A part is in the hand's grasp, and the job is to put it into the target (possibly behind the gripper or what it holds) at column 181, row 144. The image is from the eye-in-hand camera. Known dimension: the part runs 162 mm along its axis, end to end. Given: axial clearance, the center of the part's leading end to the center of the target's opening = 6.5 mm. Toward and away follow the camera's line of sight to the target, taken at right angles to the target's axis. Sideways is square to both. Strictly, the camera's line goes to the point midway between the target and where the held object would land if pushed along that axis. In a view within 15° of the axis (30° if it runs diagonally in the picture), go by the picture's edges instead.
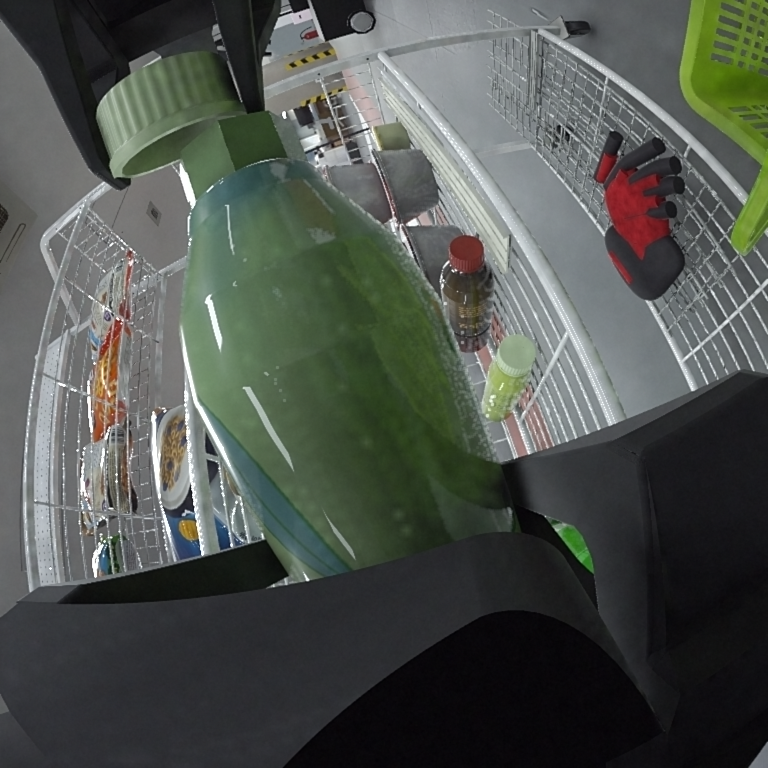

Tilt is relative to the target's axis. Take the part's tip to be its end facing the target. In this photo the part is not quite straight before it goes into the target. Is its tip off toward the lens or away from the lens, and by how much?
Away from the lens, 21°
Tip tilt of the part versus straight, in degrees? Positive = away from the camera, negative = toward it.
+21°
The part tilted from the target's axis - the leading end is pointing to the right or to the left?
Right
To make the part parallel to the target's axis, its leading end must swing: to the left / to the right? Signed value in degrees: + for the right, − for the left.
-2
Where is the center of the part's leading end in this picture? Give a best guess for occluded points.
(235, 149)
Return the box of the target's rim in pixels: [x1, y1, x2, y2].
[121, 113, 240, 175]
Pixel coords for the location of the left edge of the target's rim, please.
(123, 175)
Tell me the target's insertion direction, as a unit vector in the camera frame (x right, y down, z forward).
[-0.30, -0.80, -0.52]
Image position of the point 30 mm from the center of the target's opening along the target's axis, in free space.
(230, 261)
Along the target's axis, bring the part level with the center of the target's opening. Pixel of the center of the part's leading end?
(225, 124)
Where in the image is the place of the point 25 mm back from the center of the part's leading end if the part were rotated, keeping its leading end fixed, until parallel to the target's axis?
(275, 248)
